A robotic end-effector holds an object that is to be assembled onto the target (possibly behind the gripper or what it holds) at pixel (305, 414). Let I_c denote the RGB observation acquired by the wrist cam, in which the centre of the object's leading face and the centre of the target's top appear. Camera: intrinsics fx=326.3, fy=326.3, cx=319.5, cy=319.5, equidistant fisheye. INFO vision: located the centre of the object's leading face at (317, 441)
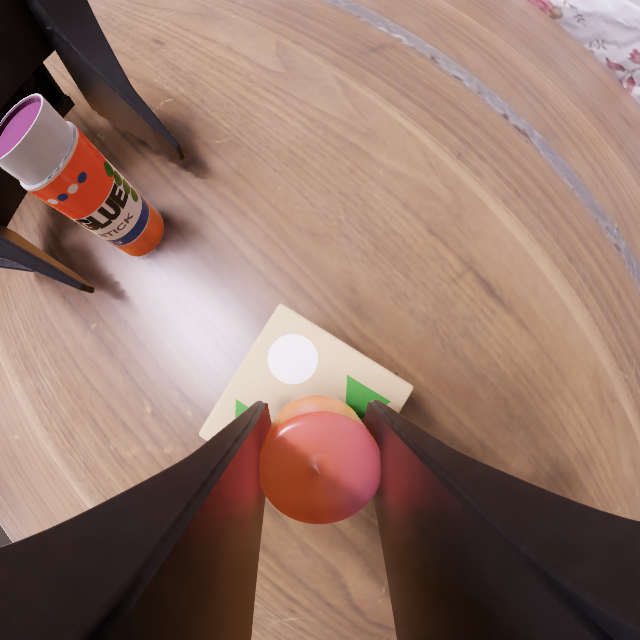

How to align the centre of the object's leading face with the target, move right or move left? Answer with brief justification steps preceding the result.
Leading end at (317, 441), target at (305, 414)
Gap along the axis ≈ 4.6 mm
Pushed straight on, it lands at (316, 437)
Its miss has a component of 10.9 px right
Scale that way ≈ 3.37 px/mm
Offset = 10.9 / 3.37 = 3.2 mm
Answer: left

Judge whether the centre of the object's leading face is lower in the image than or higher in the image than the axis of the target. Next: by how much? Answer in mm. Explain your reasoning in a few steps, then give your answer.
Leading end at (317, 441), target at (305, 414)
Gap along the axis ≈ 4.6 mm
Pushed straight on, it lands at (316, 437)
Its miss has a component of 22.6 px down in the image
Scale that way ≈ 3.24 px/mm
Offset = 22.6 / 3.24 = 7.0 mm
Answer: lower, 7.0 mm
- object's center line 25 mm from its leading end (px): (320, 473)
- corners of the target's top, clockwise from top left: (280, 300), (416, 386), (330, 515), (196, 435)
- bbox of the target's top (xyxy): [196, 300, 416, 515]
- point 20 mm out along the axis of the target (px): (305, 429)
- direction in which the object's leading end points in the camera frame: [-0.04, 0.09, 1.00]
